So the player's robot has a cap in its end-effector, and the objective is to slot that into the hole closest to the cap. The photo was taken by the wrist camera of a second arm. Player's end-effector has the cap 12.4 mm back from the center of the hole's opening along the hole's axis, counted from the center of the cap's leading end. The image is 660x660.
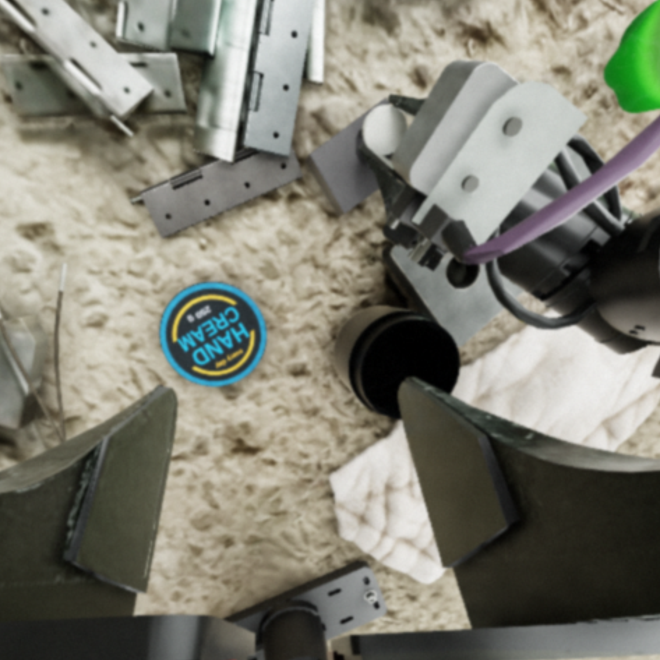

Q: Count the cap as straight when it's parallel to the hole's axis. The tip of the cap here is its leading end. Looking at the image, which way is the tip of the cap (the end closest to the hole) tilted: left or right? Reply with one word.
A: right

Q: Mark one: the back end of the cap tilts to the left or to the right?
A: left

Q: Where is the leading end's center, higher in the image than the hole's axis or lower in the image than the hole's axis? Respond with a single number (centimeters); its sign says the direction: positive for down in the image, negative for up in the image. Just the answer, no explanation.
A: -0.73

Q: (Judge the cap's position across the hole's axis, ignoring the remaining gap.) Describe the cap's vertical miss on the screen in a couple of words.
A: Too far up

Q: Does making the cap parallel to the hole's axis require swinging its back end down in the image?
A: no

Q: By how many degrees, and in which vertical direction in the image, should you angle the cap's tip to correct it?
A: 22° down
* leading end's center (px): [382, 129]
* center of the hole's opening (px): [375, 145]
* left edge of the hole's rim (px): [355, 144]
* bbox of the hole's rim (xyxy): [355, 121, 396, 169]
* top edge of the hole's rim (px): [377, 121]
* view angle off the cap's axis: 10°
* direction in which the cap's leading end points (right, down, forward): [0.06, -0.59, 0.80]
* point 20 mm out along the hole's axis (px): [385, 137]
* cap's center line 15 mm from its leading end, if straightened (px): [390, 122]
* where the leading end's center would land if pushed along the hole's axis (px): [376, 135]
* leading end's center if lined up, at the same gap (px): [381, 140]
